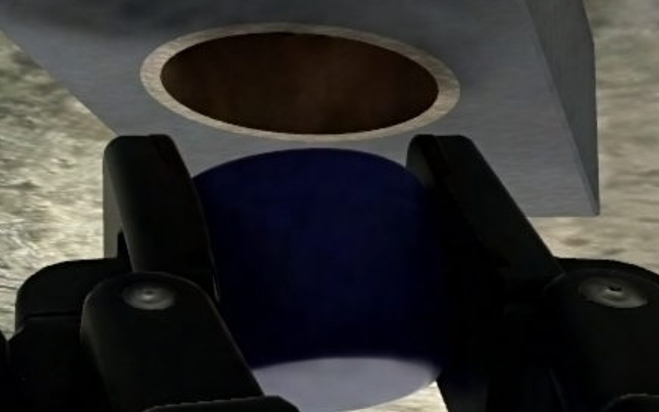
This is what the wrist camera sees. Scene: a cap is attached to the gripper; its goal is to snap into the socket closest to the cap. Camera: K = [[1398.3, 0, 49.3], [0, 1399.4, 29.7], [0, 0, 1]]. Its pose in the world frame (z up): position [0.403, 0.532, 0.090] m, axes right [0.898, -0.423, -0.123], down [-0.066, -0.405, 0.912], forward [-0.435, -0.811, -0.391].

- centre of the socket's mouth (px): (296, 87)
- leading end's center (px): (290, 194)
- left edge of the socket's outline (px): (160, 79)
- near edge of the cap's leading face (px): (292, 143)
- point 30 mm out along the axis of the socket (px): (282, 337)
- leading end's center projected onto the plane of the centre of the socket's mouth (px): (296, 88)
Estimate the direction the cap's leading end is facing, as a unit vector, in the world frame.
[-0.17, -0.02, -0.99]
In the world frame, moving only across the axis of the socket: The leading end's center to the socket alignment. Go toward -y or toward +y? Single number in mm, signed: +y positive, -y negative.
0
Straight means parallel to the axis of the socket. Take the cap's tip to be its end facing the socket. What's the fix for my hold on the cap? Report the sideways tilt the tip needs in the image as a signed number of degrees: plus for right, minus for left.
9°
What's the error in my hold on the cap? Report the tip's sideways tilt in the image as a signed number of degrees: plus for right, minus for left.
-9°
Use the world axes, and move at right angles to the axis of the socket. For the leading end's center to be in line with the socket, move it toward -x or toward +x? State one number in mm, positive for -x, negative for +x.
0
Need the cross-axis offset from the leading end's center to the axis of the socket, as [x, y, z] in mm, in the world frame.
[0.1, 0.2, 0.0]
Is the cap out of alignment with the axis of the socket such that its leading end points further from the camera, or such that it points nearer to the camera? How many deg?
4 degrees further
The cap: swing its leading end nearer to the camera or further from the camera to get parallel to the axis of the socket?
nearer
